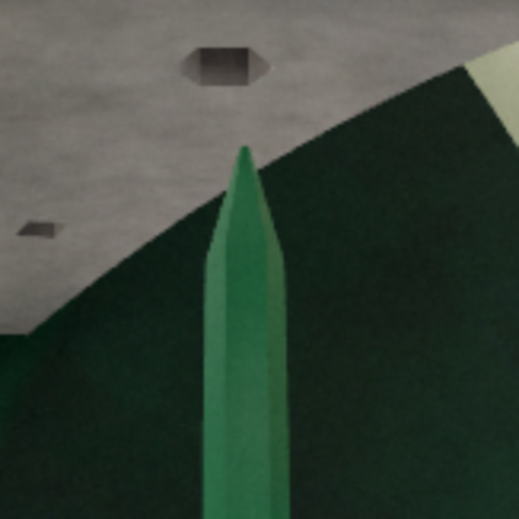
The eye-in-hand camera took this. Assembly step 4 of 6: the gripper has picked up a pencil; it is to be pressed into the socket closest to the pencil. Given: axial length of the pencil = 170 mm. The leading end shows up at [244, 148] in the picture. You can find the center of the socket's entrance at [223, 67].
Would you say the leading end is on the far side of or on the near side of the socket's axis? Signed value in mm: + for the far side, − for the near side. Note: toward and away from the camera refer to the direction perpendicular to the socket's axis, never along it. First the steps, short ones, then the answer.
Leading end at [244, 148], socket at [223, 67]
Gap along the axis ≈ 9.6 mm
Pushed straight in, it lands at [243, 78]
Its miss has a component of 11.6 px to the far side
Scale that way ≈ 4.42 px/mm
Offset = 11.6 / 4.42 = 2.6 mm
Answer: 2.6
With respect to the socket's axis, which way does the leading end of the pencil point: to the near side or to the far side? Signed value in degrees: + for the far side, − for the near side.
19
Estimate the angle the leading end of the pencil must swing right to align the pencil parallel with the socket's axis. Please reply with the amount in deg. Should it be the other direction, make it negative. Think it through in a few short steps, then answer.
Leading end at [244, 148]
30 mm back along its center line: [245, 367]
If it were straight, that would be at [248, 403]
The difference has a component of 3.6 px left
At about 10.86 px/mm, that's 3.6 / 10.86 = 0.3 mm
Its tail end leans asin(0.3 / 30) = 1° that way, so its leading end points right
Answer: -1
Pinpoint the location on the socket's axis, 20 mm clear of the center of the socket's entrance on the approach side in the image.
[225, 222]
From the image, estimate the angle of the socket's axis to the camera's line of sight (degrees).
57
